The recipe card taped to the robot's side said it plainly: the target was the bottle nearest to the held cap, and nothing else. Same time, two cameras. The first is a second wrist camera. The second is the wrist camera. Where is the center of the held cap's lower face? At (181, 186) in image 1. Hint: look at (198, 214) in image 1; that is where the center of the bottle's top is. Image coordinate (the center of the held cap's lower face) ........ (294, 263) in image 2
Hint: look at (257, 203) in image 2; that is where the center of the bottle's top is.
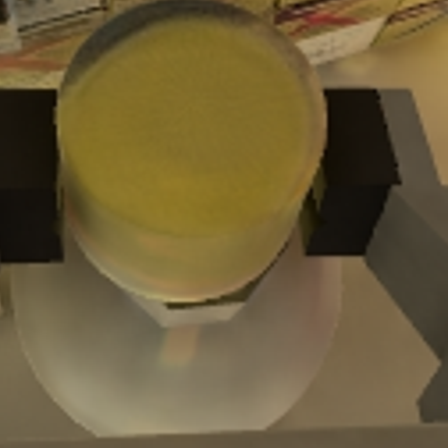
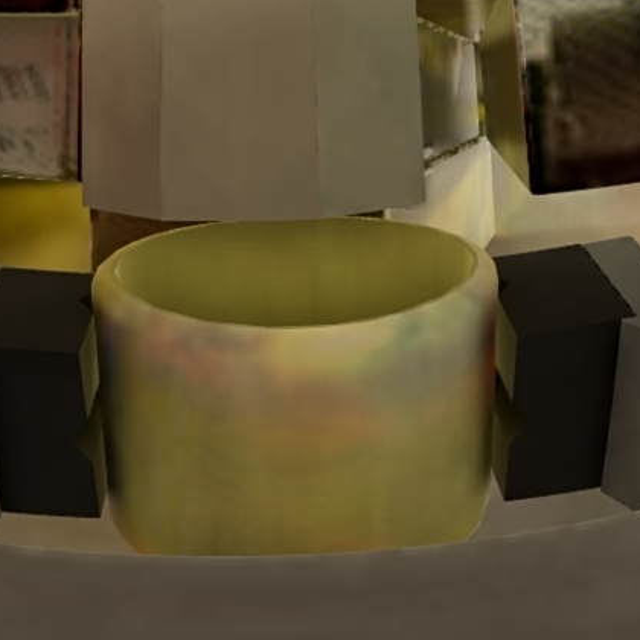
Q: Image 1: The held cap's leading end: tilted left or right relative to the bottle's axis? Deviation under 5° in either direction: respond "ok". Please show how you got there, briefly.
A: Leading end at (181, 186)
20 mm back along its center line: (190, 120)
If it were straight, that would be at (191, 144)
The difference has a component of 1.1 px left
At about 7.93 px/mm, that's 1.1 / 7.93 = 0.1 mm
Its rear end leans asin(0.1 / 20) = 0° that way
Answer: ok
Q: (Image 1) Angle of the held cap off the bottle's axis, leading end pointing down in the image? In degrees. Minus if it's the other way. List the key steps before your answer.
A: Leading end at (181, 186)
20 mm back along its center line: (190, 120)
If it were straight, that would be at (191, 144)
The difference has a component of 24.9 px up in the image
At about 7.65 px/mm, that's 24.9 / 7.65 = 3.3 mm
Its rear end leans asin(3.3 / 20) = 9° that way, so its leading end points down in the image
Answer: 9
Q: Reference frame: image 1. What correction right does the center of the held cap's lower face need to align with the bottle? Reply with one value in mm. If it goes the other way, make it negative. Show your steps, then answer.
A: Leading end at (181, 186), bottle at (198, 214)
Gap along the axis ≈ 5.7 mm
Pushed straight on, it lands at (179, 196)
Its miss has a component of 19.6 px left
Scale that way ≈ 6.59 px/mm
Offset = 19.6 / 6.59 = 3.0 mm
Answer: 3.0
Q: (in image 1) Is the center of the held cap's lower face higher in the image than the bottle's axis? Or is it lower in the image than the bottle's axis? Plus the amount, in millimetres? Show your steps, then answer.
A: Leading end at (181, 186), bottle at (198, 214)
Gap along the axis ≈ 5.7 mm
Pushed straight on, it lands at (179, 196)
Its miss has a component of 17.5 px up in the image
Scale that way ≈ 6.63 px/mm
Offset = 17.5 / 6.63 = 2.6 mm
Answer: higher, 2.6 mm
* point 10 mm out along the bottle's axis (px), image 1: (204, 198)
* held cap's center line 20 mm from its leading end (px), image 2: (298, 459)
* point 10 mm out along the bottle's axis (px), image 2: (260, 318)
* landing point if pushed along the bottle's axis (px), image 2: (292, 199)
